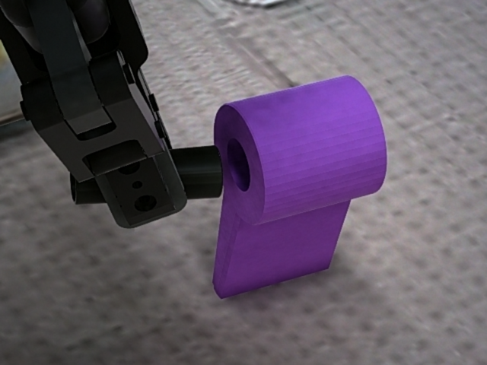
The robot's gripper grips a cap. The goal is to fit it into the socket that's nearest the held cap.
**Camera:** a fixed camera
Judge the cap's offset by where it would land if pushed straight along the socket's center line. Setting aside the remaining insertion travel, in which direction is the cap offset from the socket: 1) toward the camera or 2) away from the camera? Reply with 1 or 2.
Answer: 2
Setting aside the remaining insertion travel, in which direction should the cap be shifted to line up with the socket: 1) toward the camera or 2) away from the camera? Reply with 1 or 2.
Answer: 1
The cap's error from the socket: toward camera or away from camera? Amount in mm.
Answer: Away from camera, 4 mm.
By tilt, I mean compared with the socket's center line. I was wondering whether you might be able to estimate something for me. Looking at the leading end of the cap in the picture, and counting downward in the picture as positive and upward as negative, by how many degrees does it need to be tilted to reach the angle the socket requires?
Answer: -10°
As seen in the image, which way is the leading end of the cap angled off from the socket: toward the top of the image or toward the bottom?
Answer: bottom
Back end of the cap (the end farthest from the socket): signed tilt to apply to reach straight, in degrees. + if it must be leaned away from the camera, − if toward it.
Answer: -7°
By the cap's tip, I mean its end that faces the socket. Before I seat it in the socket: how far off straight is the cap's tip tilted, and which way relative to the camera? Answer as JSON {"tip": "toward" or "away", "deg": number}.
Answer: {"tip": "toward", "deg": 7}
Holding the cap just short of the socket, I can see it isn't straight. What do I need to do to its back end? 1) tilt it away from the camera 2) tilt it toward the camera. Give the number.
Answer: 2
